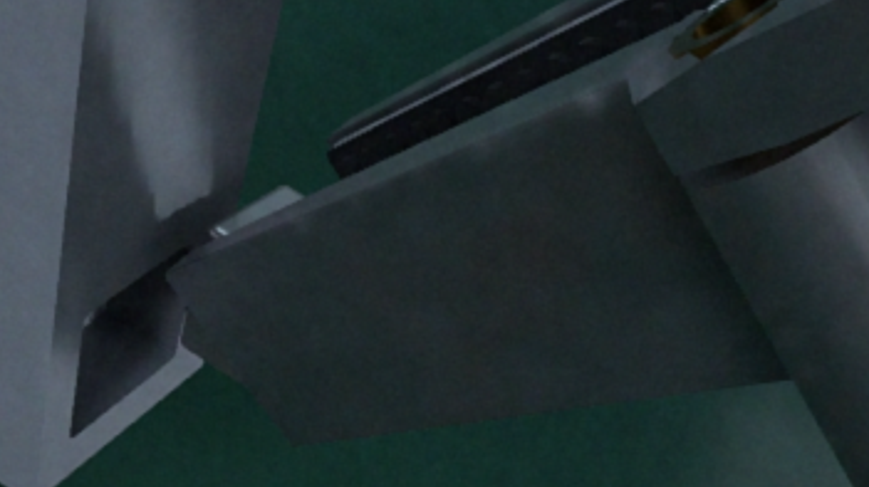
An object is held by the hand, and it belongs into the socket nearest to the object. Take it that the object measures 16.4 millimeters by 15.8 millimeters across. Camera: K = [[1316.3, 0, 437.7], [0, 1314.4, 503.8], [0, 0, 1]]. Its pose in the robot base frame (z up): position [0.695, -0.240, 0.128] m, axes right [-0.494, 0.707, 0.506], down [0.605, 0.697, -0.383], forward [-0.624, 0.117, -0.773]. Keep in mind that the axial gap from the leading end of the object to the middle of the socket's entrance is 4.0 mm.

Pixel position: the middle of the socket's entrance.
[134, 338]
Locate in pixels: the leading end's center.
[234, 260]
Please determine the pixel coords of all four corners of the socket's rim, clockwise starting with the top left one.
[84, 316], [199, 235], [175, 357], [68, 441]
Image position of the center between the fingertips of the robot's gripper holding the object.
[339, 272]
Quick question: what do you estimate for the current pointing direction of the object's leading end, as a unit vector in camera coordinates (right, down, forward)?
[-0.83, -0.53, 0.16]
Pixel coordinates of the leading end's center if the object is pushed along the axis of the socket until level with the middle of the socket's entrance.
[204, 241]
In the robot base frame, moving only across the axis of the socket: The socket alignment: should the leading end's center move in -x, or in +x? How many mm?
+x, 11.2 mm
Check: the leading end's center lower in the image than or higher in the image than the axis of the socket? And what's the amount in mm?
Higher, 12.9 mm
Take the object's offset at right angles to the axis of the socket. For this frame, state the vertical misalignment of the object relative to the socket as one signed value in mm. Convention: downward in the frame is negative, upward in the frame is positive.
+12.9 mm
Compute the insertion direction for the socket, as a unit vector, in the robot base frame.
[0.00, -0.95, -0.33]
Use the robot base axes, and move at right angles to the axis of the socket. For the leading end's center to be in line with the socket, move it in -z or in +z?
-z
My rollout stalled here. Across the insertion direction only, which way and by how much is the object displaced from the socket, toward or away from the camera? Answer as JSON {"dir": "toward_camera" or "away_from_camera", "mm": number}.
{"dir": "away_from_camera", "mm": 2.2}
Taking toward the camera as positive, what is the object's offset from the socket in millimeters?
-2.2 mm
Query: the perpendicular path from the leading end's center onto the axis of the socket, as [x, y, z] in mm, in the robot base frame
[11.2, 2.2, -6.4]
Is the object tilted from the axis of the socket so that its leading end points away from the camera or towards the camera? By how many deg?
Away, 1.2°
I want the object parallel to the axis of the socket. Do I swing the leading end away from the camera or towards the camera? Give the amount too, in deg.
Towards, 1.2°
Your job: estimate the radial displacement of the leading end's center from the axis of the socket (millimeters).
13.1 mm
